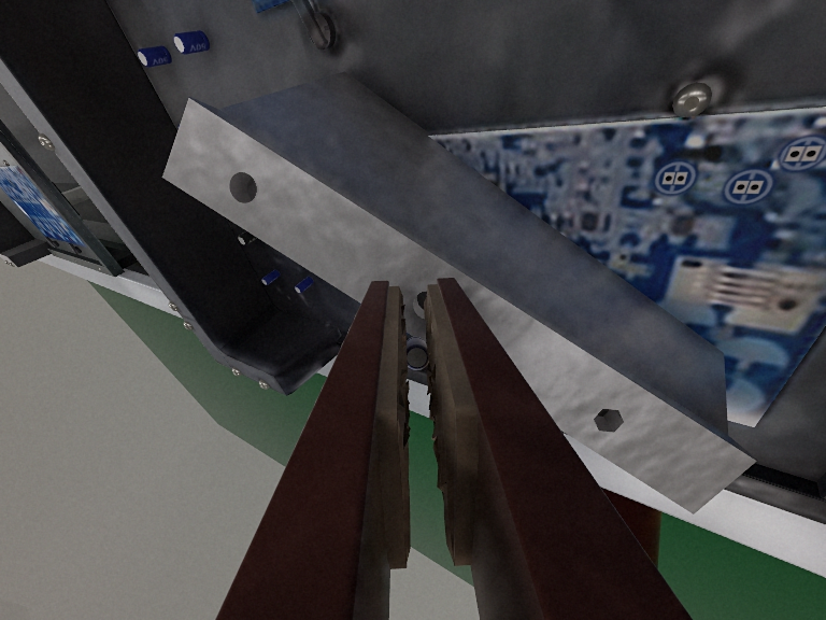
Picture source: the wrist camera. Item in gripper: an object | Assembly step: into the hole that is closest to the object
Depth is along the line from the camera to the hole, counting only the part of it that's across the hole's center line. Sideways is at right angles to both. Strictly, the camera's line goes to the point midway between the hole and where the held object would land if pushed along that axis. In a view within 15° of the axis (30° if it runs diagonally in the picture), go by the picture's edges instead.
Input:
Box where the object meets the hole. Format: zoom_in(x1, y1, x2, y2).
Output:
zoom_in(360, 230, 500, 370)
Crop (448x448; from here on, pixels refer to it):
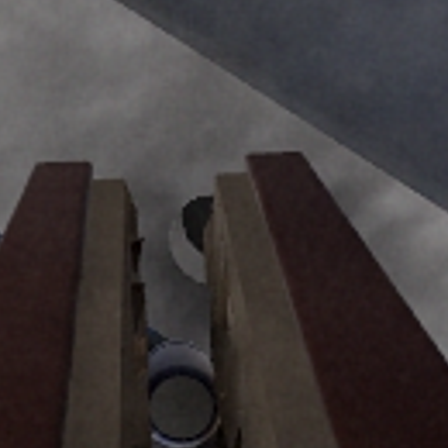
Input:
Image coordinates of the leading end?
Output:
(177, 375)
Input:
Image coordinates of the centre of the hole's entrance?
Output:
(216, 240)
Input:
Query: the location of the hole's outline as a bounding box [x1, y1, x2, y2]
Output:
[170, 194, 262, 285]
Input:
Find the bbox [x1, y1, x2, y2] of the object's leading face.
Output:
[140, 338, 213, 411]
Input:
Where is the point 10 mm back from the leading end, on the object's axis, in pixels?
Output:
(181, 404)
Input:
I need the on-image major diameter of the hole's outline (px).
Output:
94 px
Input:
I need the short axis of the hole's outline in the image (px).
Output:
90 px
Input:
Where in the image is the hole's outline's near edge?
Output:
(233, 197)
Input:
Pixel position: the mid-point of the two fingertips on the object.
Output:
(175, 336)
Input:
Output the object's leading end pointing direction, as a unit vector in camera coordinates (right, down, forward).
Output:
[-0.02, -0.06, 1.00]
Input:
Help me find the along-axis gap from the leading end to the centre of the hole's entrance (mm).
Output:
5.9 mm
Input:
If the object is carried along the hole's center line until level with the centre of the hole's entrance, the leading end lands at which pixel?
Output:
(188, 346)
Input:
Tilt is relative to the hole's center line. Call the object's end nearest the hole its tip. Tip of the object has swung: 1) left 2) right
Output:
1
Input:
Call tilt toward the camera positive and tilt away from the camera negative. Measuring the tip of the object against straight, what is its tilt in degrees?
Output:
-13.8°
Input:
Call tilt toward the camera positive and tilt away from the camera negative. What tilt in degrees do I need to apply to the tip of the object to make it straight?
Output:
+13.8°
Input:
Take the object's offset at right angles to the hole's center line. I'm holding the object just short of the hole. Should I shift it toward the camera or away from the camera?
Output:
I should shift it toward the camera.
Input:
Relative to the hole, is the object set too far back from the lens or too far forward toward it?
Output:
Too far back from the lens, 8.2 mm.
